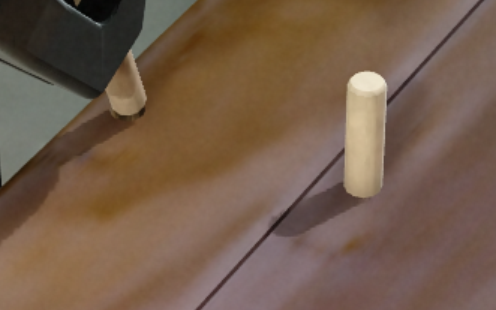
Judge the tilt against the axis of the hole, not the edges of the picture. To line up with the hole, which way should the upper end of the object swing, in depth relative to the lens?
Away from the lens
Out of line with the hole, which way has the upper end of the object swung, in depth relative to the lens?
Toward the lens
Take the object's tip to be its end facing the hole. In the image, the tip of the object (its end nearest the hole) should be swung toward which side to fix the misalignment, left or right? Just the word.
left
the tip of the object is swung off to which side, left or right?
right
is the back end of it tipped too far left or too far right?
left
